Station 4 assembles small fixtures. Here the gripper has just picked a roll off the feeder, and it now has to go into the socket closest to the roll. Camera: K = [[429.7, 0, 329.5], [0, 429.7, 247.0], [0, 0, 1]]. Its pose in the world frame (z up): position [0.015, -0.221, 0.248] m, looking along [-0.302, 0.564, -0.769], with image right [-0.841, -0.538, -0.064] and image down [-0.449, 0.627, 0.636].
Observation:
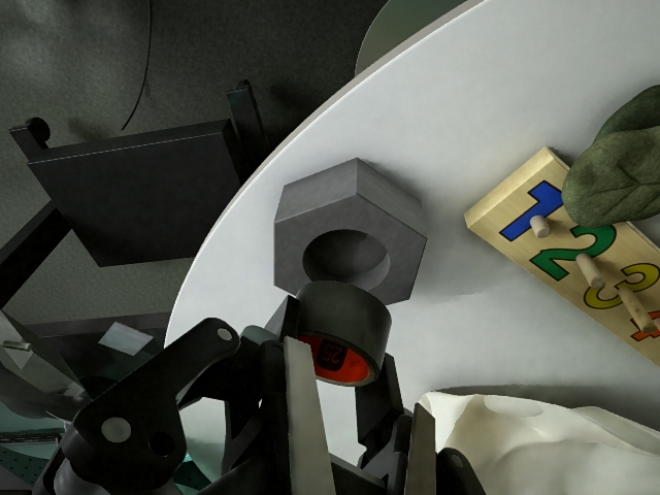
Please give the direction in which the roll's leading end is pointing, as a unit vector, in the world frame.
[-0.11, -0.25, -0.96]

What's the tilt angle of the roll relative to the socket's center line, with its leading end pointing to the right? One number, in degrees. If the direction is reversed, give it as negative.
13

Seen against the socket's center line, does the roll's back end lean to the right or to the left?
left

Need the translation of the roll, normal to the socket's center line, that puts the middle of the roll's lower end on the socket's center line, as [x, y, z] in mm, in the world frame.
[-1.4, 2.2, 0.0]

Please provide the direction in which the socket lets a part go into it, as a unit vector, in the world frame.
[0.00, 0.00, -1.00]

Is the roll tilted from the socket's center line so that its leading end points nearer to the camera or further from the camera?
nearer

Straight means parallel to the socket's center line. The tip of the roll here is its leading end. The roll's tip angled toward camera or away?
toward

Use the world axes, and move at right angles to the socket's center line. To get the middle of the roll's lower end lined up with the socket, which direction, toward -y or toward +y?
+y

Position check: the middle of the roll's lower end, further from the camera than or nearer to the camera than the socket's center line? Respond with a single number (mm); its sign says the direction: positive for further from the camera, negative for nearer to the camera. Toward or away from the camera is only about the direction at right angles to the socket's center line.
-2.6

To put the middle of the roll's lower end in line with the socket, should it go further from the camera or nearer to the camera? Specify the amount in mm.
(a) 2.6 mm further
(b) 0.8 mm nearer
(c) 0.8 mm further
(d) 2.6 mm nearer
a

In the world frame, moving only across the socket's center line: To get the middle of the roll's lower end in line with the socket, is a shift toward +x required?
no

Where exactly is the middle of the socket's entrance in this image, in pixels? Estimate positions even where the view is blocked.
(345, 263)

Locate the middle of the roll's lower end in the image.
(343, 311)

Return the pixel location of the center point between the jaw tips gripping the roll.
(328, 338)

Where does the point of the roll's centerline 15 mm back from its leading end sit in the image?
(334, 338)

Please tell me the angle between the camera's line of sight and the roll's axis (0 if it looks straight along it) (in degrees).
58

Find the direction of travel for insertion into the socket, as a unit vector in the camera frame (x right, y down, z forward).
[0.06, -0.64, 0.77]

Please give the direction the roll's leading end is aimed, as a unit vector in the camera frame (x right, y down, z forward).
[0.29, -0.72, 0.63]

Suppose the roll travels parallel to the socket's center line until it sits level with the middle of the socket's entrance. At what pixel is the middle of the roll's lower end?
(345, 260)
